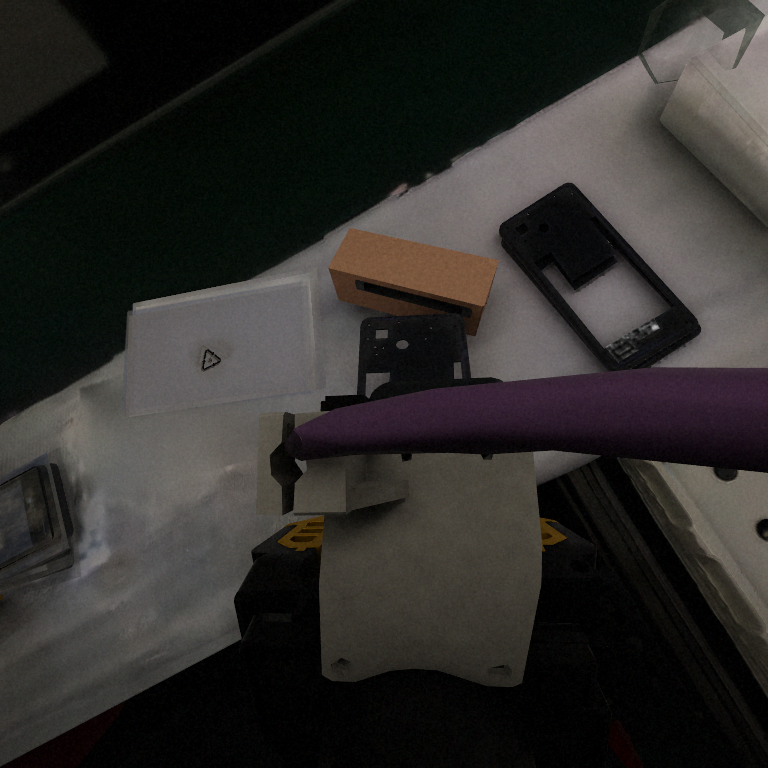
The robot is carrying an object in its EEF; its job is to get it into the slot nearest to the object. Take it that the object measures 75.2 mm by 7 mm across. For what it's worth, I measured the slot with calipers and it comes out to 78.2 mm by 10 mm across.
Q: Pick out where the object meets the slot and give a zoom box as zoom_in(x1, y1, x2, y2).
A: zoom_in(300, 220, 530, 450)
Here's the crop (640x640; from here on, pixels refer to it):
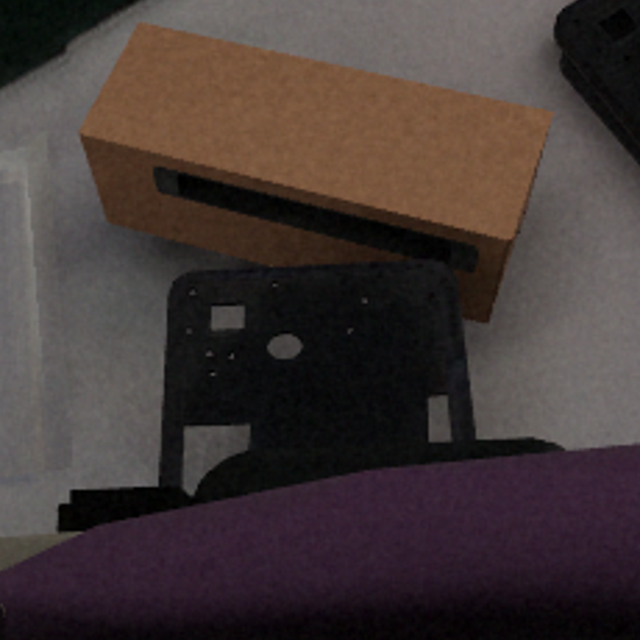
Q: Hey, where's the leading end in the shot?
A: (310, 270)
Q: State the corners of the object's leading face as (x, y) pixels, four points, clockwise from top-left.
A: (179, 268), (444, 254), (442, 271), (182, 284)
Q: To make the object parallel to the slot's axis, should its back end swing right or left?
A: Left
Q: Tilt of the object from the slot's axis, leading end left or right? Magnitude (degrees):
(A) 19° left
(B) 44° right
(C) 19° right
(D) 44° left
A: A
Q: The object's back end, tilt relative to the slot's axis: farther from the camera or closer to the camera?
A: Closer
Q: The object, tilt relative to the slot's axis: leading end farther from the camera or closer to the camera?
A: Farther
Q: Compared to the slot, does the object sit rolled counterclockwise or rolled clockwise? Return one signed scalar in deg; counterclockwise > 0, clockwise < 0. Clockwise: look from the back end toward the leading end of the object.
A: 1
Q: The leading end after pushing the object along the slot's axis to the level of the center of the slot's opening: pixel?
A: (329, 223)
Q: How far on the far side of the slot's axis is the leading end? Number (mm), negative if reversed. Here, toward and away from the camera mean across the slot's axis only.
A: -1.2
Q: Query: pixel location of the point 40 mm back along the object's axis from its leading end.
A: (314, 400)
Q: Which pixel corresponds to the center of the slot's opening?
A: (309, 218)
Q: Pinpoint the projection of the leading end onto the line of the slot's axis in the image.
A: (290, 264)
